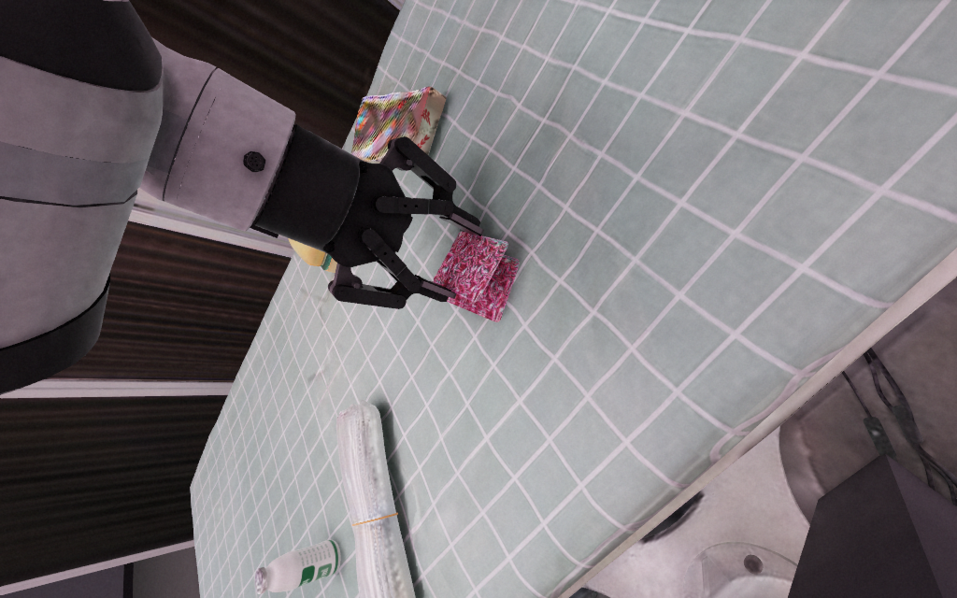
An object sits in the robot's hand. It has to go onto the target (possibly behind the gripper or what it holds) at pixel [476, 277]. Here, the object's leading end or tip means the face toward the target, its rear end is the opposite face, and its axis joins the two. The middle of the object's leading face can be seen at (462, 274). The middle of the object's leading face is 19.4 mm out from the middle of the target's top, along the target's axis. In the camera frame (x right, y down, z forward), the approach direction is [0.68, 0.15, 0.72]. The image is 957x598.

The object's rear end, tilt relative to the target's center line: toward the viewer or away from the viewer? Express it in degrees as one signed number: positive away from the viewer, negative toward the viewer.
+11

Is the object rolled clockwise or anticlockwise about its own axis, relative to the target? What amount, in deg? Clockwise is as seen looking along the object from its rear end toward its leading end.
0°

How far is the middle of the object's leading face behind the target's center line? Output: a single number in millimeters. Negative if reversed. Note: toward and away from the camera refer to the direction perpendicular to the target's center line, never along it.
-0.4

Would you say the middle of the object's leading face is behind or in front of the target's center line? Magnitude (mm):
in front, 0.4 mm

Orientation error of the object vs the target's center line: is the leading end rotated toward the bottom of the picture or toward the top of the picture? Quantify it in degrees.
down, 16°

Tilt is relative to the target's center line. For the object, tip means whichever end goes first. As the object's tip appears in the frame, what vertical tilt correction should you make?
Tip tilted up

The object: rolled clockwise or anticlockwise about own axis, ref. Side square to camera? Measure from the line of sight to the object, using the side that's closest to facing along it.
anticlockwise
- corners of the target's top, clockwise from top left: (457, 239), (520, 260), (498, 322), (439, 293)
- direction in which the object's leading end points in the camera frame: [0.70, 0.44, 0.57]
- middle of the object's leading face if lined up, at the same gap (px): (461, 274)
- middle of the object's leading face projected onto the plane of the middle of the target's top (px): (476, 278)
